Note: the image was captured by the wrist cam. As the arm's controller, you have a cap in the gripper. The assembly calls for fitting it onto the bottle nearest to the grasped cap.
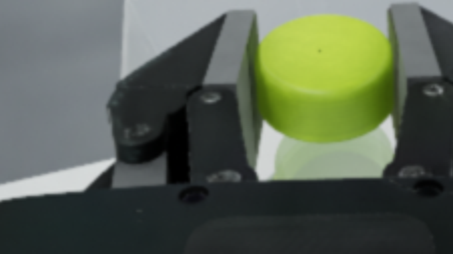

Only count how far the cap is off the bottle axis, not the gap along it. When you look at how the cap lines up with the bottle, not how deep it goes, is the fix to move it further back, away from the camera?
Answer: No

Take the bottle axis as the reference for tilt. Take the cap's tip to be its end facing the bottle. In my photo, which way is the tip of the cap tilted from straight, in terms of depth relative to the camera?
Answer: Toward the camera

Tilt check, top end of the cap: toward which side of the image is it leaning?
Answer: Right

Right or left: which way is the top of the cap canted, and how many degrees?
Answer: Right, 5 degrees

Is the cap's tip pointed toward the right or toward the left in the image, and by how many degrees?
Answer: Toward the left, 5°
